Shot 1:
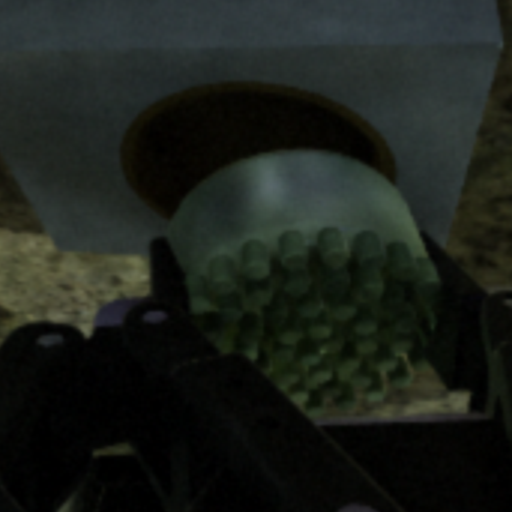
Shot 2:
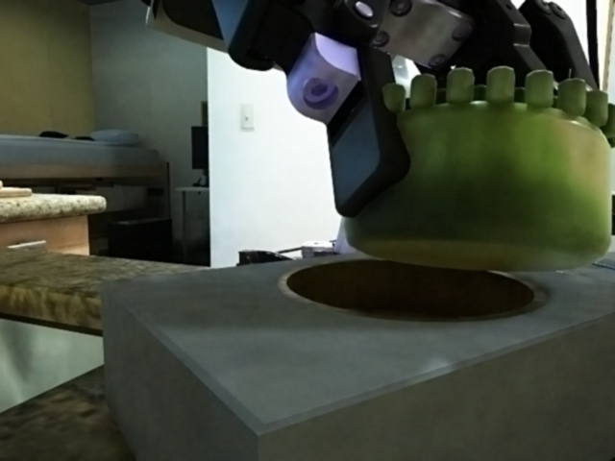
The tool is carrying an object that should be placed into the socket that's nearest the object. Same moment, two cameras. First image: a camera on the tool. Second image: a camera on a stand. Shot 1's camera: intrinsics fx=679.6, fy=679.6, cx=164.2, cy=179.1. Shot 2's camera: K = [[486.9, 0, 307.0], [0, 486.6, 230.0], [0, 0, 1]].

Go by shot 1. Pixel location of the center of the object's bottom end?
(282, 232)
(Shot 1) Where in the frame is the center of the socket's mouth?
(253, 177)
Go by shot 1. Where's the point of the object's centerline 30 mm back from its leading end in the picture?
(303, 331)
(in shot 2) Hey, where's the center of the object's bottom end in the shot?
(465, 258)
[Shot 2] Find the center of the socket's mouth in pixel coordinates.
(404, 282)
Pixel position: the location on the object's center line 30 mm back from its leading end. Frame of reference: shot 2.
(471, 142)
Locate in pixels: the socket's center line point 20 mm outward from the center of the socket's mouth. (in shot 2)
(407, 206)
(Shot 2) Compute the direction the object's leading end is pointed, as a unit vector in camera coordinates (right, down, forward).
[-0.10, 0.98, -0.15]
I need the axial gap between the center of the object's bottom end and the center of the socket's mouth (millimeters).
7.6 mm
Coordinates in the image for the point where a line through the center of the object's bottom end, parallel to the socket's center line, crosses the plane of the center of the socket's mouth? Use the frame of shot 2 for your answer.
(463, 289)
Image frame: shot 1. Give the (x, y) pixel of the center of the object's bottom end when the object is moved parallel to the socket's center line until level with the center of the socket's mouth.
(284, 208)
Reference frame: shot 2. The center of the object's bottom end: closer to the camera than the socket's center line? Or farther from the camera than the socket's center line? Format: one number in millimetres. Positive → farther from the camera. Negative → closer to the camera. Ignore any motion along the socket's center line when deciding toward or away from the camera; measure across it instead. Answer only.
-3.5
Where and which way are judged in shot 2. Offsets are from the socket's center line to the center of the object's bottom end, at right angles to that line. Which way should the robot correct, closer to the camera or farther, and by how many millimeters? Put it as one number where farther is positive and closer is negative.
+3.5 mm
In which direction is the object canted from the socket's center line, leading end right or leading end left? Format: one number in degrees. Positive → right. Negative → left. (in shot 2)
-1
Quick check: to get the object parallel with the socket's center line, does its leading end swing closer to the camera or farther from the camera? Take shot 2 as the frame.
farther
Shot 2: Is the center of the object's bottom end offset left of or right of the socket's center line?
right
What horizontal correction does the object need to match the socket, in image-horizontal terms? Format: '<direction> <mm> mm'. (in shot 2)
left 14.7 mm
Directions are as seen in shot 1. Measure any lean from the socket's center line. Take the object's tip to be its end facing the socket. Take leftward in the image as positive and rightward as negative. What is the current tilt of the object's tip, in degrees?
12°
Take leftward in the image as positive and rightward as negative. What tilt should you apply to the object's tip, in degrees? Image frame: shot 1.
-12°
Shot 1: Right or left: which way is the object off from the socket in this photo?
It's off to the right.
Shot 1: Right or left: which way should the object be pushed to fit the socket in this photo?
It should be pushed to the left.
